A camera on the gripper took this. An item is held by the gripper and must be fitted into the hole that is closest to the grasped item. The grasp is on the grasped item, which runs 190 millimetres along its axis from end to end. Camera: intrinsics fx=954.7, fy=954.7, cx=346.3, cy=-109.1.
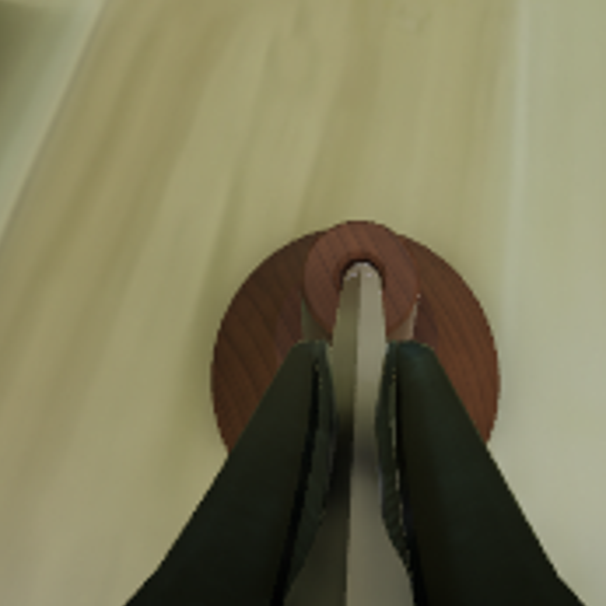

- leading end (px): [362, 279]
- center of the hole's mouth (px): [360, 276]
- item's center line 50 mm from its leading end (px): [360, 319]
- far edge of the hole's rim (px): [361, 252]
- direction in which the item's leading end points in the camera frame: [0.02, 0.27, 0.96]
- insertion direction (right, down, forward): [-0.01, 0.69, 0.73]
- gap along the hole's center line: 5.6 mm
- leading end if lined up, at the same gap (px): [360, 266]
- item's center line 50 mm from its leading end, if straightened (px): [368, 165]
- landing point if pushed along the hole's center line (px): [361, 290]
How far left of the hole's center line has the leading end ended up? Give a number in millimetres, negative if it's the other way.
-0.5
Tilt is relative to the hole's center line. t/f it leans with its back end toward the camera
true
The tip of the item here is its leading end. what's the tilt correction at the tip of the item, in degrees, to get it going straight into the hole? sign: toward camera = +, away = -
+28°
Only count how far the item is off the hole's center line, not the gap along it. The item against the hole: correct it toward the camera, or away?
away
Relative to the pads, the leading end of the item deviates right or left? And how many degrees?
0 degrees
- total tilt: 28 degrees
